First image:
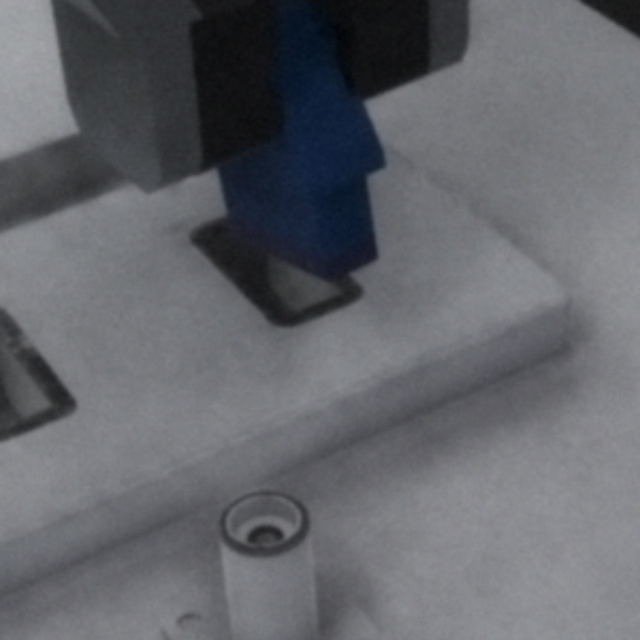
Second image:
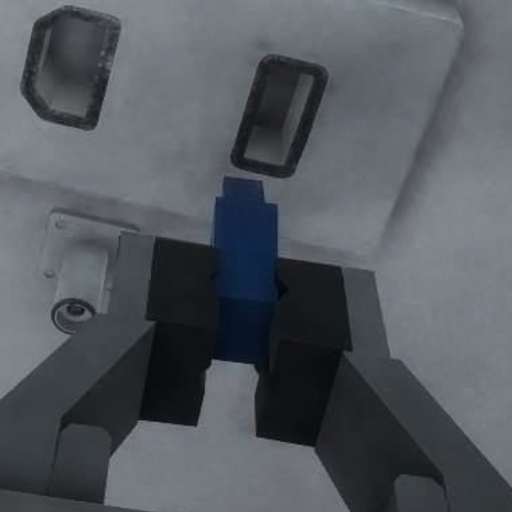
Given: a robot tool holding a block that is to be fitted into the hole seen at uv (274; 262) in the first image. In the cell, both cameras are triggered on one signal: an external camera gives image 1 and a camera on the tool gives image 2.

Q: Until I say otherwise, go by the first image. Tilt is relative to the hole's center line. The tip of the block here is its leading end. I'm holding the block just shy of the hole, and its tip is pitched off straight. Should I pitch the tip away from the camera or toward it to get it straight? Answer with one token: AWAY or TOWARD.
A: AWAY

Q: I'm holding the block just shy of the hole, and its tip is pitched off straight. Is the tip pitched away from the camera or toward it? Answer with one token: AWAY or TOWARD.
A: TOWARD

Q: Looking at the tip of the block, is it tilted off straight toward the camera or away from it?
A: Toward

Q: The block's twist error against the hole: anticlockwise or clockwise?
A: The twist error is anticlockwise.

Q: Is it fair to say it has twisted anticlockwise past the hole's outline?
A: Yes

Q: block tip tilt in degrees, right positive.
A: 5

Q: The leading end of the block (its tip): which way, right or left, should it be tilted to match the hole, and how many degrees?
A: Left, 5°

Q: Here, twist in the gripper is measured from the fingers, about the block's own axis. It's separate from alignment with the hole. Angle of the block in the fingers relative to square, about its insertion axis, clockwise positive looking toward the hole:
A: -2°

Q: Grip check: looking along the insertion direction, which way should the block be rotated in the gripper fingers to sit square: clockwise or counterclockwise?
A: Clockwise

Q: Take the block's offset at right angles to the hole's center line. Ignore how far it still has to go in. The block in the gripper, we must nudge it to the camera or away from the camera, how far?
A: Away from the camera, 15 mm.

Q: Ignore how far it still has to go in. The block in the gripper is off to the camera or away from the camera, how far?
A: To the camera, 15 mm.

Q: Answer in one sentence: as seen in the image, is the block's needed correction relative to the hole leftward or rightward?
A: Its needed correction is leftward.

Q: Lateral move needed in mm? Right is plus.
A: -3 mm

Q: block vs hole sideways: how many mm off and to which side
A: 3 mm, right
